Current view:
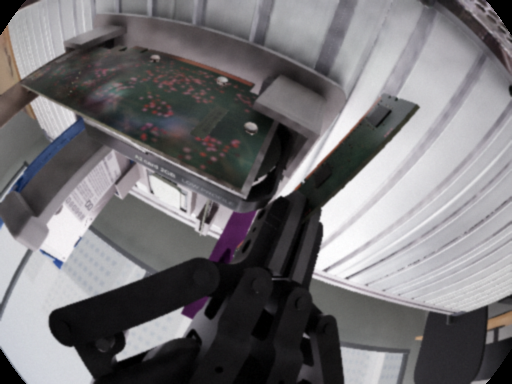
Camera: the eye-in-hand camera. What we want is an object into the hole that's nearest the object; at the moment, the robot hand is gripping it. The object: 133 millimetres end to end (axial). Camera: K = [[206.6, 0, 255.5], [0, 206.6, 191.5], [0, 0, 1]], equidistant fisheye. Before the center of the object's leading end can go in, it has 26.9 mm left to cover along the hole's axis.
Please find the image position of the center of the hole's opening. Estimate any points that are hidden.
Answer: (221, 267)
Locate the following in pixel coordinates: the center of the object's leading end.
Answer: (231, 265)
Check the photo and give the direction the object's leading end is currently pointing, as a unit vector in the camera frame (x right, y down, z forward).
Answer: [-0.55, 0.65, 0.53]
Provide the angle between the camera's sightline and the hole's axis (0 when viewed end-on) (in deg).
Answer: 15°
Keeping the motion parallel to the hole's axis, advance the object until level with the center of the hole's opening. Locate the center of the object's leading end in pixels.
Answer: (224, 271)
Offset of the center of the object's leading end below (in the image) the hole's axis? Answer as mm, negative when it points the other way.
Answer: 3.8
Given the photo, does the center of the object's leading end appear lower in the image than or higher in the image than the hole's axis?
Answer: Lower
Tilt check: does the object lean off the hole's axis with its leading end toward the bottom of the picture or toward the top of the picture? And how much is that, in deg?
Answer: Down, 15°
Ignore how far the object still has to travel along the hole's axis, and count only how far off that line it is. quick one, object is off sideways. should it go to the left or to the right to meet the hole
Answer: to the left
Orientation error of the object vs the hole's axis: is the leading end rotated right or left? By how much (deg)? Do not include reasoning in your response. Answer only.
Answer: Left, 16°
